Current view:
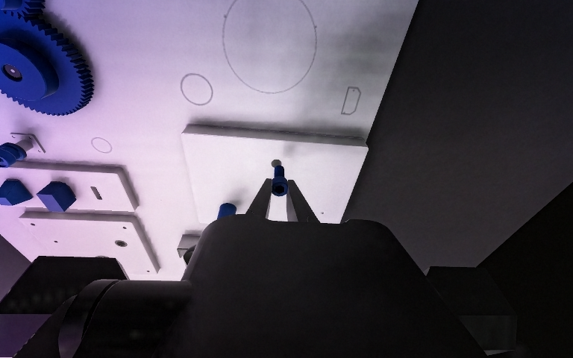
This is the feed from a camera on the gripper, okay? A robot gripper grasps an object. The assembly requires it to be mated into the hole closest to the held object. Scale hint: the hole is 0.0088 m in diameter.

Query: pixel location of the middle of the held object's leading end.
[279, 169]

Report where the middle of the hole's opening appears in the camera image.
[276, 163]

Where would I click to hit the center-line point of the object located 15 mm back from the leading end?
[279, 179]

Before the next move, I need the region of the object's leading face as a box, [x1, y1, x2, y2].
[274, 164, 284, 173]

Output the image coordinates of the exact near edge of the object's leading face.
[279, 164]

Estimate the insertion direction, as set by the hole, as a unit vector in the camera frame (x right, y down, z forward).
[-0.04, -0.62, 0.78]

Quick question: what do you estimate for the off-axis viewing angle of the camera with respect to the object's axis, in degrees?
30

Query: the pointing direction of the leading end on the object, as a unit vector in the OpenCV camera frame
[-0.03, -0.54, 0.84]

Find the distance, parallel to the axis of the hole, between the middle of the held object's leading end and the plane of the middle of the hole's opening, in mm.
11.1 mm

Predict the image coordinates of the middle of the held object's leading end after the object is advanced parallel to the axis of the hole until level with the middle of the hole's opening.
[279, 161]

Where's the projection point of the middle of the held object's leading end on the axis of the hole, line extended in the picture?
[276, 171]

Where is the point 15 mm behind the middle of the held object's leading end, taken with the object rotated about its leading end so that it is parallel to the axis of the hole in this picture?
[279, 180]

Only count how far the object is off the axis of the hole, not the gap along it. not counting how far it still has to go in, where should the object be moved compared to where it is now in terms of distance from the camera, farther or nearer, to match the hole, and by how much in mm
farther, 2.4 mm

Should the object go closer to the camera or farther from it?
Farther
